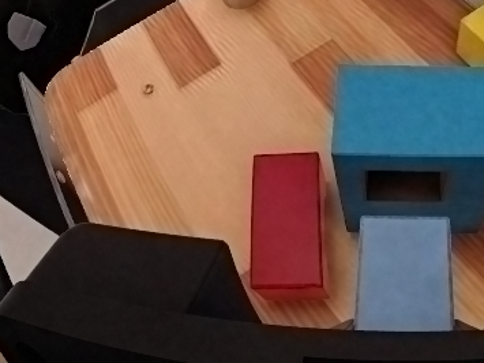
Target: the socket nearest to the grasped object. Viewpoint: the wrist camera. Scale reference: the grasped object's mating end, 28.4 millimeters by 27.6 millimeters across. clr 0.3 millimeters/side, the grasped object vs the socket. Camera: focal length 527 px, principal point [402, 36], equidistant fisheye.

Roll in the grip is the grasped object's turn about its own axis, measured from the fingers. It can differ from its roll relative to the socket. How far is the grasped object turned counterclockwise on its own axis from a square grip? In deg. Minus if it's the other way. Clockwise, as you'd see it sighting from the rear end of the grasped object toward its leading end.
-1.0
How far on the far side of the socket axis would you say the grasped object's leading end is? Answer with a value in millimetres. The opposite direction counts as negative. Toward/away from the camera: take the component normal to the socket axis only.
-6.7
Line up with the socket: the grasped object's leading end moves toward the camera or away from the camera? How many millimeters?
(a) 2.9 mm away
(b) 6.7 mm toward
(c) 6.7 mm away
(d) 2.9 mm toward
c
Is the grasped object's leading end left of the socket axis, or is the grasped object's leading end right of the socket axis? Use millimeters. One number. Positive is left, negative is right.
0.3
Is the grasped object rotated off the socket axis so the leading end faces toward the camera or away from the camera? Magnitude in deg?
Away, 12.5°
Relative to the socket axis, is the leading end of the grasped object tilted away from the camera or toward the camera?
Away
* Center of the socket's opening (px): [405, 187]
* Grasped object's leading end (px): [404, 236]
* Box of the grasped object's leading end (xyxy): [360, 213, 450, 255]
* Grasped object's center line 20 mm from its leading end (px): [403, 290]
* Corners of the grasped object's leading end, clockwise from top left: [360, 213], [450, 214], [442, 255], [364, 253]
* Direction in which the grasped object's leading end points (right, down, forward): [0.01, -0.63, 0.77]
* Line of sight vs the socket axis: 68.1°
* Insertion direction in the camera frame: [0.00, -0.79, 0.62]
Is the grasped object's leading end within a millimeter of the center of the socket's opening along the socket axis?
No
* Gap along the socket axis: 20.4 mm
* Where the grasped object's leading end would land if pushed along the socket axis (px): [404, 180]
